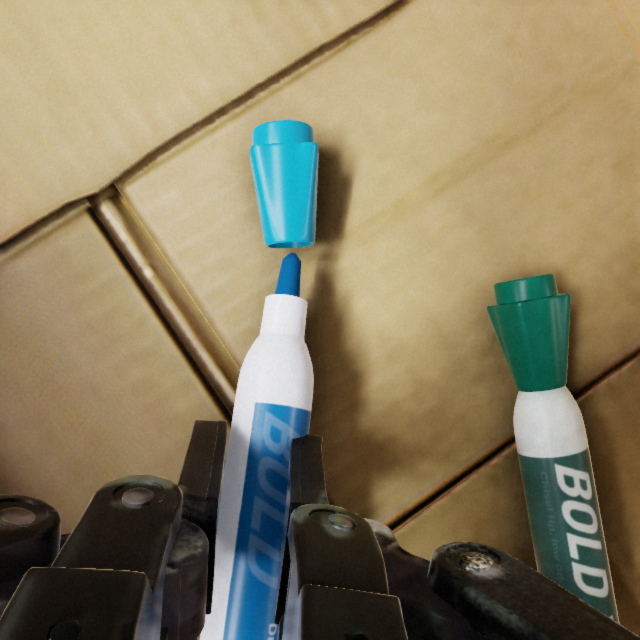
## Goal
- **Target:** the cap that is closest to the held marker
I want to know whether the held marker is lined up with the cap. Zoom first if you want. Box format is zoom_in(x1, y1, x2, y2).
zoom_in(220, 220, 390, 390)
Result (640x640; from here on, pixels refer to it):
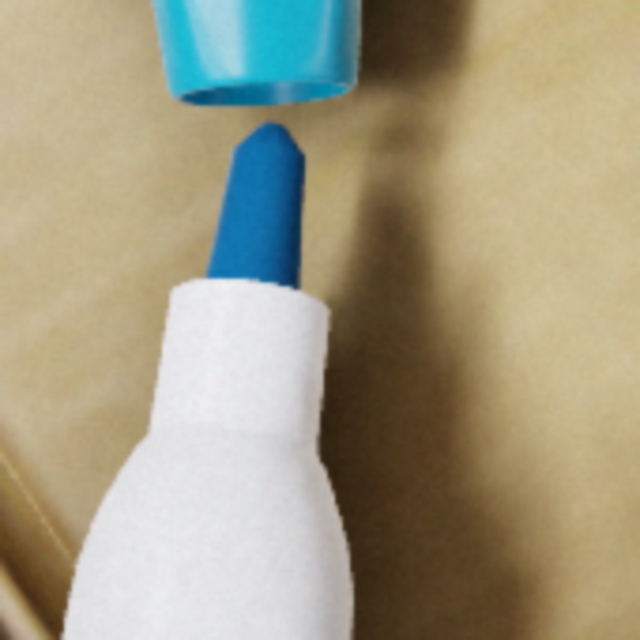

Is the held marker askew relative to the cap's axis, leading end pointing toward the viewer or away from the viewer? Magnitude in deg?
Away, 14.8°

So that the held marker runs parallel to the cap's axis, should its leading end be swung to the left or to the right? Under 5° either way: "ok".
Left

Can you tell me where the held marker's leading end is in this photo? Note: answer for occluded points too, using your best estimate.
[273, 126]

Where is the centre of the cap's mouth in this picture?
[263, 94]

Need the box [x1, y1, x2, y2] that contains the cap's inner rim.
[180, 81, 346, 105]

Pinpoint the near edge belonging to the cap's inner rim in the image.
[262, 82]

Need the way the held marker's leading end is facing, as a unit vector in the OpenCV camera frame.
[0.11, -0.96, 0.26]

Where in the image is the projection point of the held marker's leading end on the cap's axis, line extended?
[266, 132]

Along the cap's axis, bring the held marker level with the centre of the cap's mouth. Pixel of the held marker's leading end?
[270, 87]

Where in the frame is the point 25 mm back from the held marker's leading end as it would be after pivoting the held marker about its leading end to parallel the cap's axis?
[298, 514]
